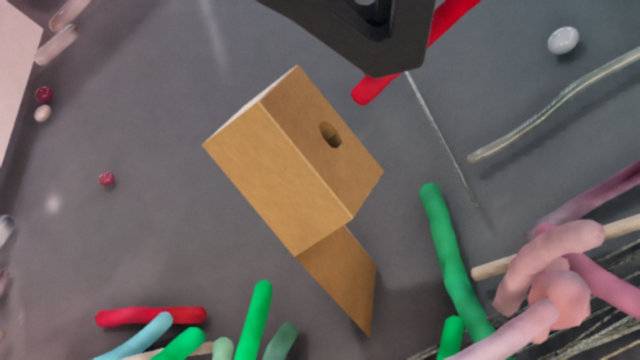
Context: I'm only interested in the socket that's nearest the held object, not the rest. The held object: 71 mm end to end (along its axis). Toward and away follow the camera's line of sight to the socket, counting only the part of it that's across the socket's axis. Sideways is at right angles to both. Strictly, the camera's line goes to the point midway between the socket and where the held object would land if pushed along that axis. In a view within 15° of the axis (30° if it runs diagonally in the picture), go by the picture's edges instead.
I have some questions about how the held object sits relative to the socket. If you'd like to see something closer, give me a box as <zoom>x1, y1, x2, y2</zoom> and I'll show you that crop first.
<zoom>280, 50, 420, 190</zoom>
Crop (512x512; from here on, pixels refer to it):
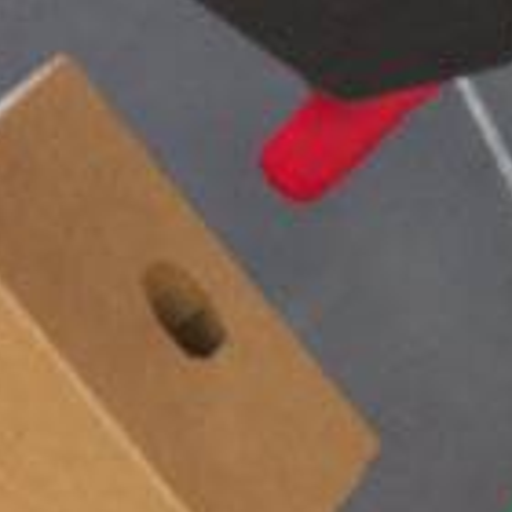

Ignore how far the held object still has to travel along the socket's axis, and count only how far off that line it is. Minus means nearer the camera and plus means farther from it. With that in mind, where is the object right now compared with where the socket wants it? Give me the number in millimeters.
-2.8 mm

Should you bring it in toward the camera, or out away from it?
Out away from it

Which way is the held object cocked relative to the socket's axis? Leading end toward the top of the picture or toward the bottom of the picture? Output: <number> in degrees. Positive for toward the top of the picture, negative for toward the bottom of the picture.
-5.0

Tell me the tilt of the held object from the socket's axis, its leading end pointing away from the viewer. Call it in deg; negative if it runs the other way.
3.5

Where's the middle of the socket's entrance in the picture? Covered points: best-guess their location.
[185, 311]

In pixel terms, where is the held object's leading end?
[279, 182]

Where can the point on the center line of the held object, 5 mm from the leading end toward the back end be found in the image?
[322, 143]

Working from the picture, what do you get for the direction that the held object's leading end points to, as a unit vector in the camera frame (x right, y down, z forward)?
[-0.63, 0.54, 0.56]

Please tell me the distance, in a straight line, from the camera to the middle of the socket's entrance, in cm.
29.5 cm

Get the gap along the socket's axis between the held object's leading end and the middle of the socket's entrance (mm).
14.4 mm

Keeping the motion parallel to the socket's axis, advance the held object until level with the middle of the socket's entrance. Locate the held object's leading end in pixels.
[142, 281]
